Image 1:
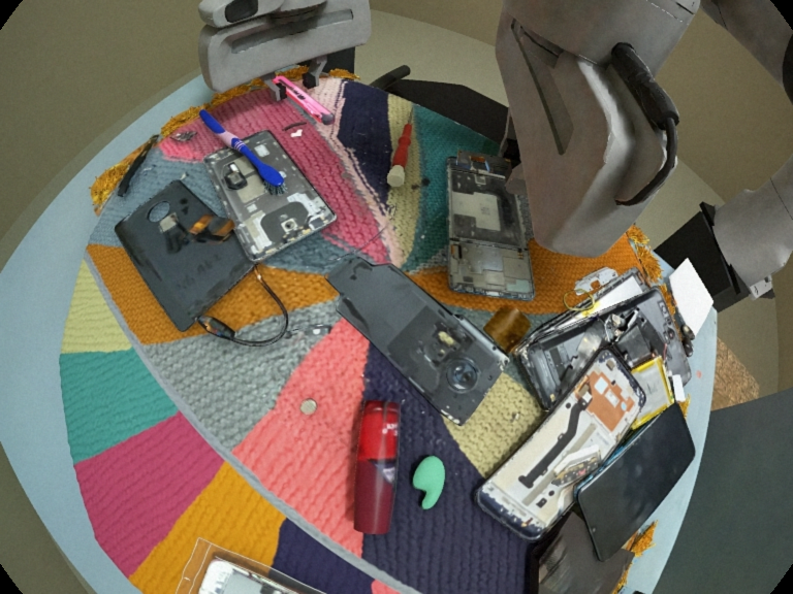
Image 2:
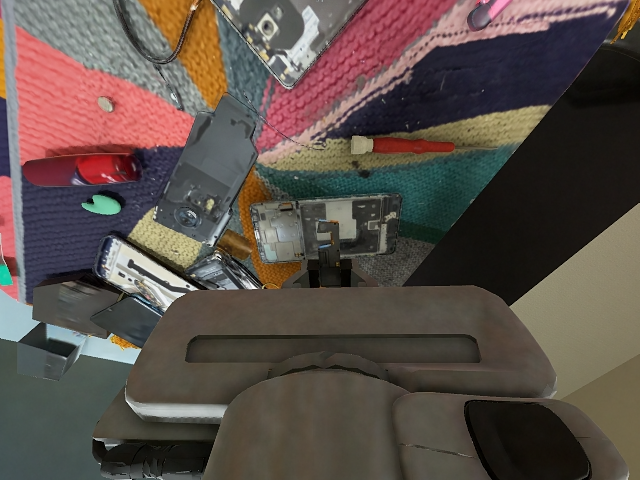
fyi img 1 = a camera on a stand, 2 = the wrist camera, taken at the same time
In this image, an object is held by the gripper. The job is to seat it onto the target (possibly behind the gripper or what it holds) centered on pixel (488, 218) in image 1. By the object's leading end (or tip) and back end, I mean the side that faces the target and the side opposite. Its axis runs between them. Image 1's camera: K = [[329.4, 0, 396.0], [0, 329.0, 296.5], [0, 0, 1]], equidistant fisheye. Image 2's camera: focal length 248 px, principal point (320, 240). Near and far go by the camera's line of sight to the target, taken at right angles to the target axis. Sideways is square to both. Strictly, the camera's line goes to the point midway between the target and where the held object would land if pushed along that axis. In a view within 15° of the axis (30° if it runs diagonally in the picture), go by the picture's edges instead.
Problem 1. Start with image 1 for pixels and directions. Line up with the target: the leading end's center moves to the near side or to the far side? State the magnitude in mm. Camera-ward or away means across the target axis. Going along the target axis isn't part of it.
far side, 6 mm
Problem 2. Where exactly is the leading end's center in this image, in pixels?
(499, 166)
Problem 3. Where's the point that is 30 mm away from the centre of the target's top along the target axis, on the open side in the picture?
(499, 196)
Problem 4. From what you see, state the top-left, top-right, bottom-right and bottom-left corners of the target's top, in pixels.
(445, 154), (514, 168), (536, 301), (447, 290)
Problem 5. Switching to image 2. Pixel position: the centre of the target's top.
(327, 231)
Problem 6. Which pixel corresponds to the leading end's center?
(329, 255)
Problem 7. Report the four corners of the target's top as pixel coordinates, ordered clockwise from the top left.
(247, 202), (404, 192), (395, 256), (261, 264)
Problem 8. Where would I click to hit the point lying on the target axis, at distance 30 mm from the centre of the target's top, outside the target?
(329, 246)
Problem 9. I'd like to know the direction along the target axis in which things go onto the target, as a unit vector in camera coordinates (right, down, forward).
[-0.03, -0.52, 0.85]
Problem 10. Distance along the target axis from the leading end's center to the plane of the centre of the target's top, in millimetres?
63 mm
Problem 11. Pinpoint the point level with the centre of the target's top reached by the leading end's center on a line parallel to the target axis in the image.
(325, 220)
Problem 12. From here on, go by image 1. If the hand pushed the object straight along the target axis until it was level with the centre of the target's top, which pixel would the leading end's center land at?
(474, 216)
